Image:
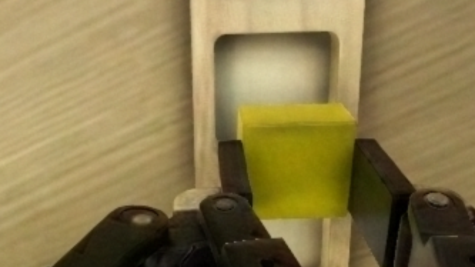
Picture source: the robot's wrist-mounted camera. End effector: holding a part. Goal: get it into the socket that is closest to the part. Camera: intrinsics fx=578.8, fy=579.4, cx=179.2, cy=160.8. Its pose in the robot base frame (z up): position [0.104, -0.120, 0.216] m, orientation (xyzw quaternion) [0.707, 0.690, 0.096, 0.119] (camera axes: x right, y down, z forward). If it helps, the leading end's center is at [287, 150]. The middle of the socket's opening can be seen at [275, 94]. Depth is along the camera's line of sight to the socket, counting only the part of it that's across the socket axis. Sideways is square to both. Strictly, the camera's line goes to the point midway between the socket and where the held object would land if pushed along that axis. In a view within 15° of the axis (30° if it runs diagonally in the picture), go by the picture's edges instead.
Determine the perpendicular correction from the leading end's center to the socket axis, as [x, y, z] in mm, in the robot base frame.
[-15.8, -2.7, 0.0]
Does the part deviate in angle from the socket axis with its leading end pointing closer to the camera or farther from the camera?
closer
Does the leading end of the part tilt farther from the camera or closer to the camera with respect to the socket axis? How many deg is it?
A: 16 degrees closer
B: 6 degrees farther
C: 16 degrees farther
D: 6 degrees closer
D
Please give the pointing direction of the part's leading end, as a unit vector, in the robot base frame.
[-0.11, -0.03, -0.99]
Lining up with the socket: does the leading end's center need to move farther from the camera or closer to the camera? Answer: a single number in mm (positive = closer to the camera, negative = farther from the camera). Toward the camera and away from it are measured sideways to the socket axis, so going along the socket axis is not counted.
15
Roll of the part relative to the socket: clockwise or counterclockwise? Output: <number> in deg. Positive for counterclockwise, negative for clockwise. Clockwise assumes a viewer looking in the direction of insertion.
0
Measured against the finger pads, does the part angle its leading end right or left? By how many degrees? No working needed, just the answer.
0 degrees
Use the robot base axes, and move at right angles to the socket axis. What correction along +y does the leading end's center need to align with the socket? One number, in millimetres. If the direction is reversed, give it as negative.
-3
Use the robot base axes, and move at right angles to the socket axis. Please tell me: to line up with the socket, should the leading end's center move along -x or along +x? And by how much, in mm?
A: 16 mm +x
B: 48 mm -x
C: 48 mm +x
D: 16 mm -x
D
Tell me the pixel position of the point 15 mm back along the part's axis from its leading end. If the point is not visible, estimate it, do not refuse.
[296, 170]
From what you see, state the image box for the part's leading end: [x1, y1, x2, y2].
[236, 102, 342, 195]
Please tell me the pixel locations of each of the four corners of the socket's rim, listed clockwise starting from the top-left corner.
[213, 34], [340, 31], [334, 151], [214, 153]
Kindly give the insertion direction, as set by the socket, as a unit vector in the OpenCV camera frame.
[0.03, -0.30, 0.95]
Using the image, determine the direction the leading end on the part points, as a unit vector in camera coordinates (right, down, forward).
[0.00, -0.40, 0.91]
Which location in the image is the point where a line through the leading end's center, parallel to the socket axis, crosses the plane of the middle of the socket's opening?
[282, 141]
